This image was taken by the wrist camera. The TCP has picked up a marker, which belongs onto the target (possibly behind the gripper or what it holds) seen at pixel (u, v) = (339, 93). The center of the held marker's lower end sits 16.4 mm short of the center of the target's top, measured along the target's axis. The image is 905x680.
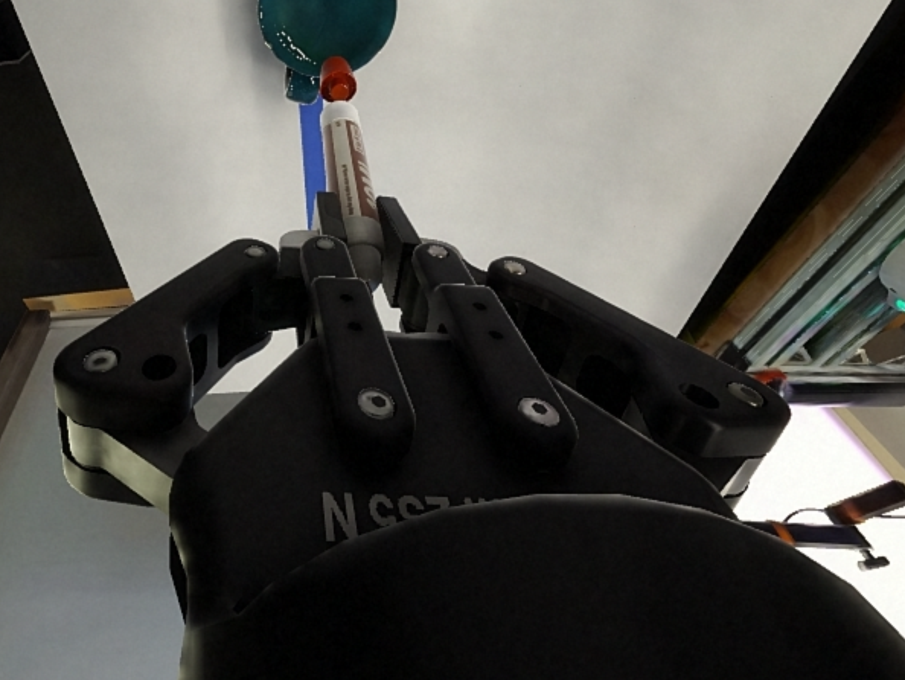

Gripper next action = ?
Shift the marker 2.5 mm right and 4.0 mm toward the camera. Then push it straight on.
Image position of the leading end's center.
[339, 117]
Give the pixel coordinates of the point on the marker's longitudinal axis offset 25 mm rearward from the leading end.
[343, 145]
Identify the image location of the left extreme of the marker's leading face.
[320, 121]
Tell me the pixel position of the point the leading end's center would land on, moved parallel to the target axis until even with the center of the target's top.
[336, 101]
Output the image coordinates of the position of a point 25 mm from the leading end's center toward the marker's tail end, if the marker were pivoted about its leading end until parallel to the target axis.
[344, 145]
